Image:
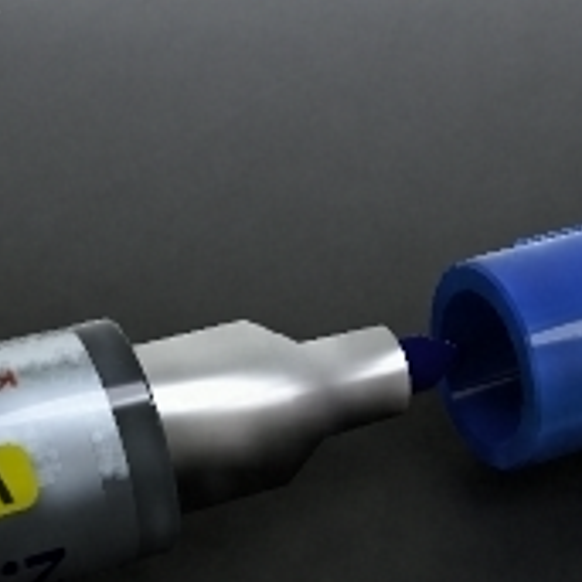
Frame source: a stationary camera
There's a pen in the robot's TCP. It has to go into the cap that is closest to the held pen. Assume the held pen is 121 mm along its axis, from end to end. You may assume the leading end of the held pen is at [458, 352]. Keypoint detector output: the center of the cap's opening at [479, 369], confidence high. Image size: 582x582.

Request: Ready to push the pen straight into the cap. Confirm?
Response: Yes. It's lined up and straight, so slide it straight in.
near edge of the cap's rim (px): [517, 359]
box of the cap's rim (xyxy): [441, 289, 522, 447]
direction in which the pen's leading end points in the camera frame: [0.90, -0.29, 0.32]
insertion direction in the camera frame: [0.90, -0.30, 0.32]
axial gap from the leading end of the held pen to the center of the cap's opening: 2.0 mm
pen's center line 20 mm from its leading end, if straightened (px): [230, 415]
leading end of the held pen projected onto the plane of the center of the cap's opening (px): [479, 346]
